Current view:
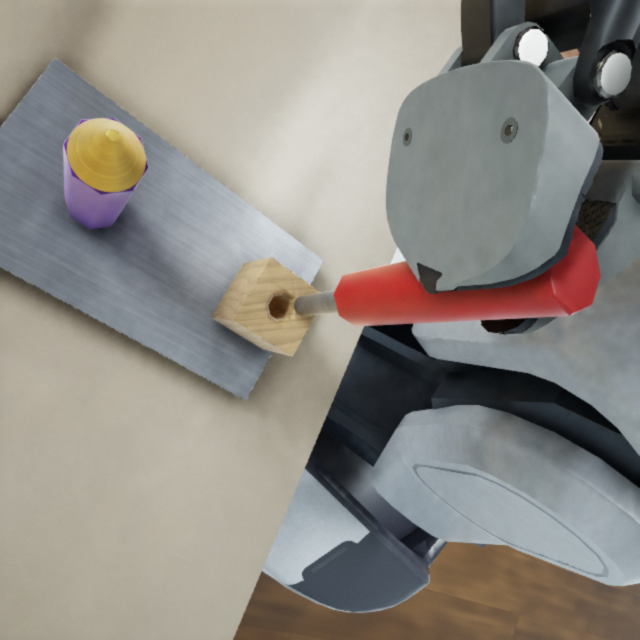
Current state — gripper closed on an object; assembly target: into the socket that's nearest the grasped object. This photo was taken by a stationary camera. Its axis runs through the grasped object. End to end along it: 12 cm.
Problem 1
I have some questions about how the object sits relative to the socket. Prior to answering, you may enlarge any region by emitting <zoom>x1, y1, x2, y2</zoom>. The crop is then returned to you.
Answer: <zoom>210, 230, 340, 360</zoom>
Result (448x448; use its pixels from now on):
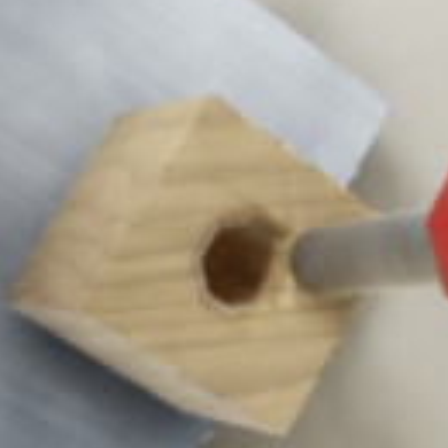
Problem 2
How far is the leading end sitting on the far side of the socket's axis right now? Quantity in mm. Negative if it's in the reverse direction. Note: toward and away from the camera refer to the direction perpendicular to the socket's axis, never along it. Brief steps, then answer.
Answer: Leading end at (318, 262), socket at (248, 267)
Gap along the axis ≈ 0.6 mm
Pushed straight in, it lands at (316, 262)
Its miss has a component of 67.5 px away from the camera
Scale that way ≈ 7.55 px/mm
Offset = 67.5 / 7.55 = 8.9 mm
So: 8.9
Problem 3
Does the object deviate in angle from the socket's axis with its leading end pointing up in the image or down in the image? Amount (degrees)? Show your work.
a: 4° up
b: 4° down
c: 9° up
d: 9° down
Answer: Leading end at (318, 262)
20 mm back along its center line: (401, 250)
If it were straight, that would be at (396, 263)
The difference has a component of 13.2 px up in the image
At about 9.0 px/mm, that's 13.2 / 9.0 = 1.5 mm
Its rear end leans asin(1.5 / 20) = 4° that way, so its leading end points down in the image
So: b
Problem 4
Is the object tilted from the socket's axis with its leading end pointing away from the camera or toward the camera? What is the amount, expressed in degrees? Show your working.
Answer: If it were straight, the object would be seen about 26° from end-on
It's seen about 28° from end-on
Its rear end leans 28 - 26 = 2° away from the camera, so its leading end points toward the camera
So: toward, 2°
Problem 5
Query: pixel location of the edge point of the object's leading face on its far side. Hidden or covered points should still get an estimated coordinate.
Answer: (348, 263)
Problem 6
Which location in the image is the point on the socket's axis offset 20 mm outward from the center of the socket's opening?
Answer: (321, 269)
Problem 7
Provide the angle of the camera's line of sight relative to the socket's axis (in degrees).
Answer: 23°
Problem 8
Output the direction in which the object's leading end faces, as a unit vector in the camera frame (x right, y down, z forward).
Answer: [-0.50, 0.04, 0.87]
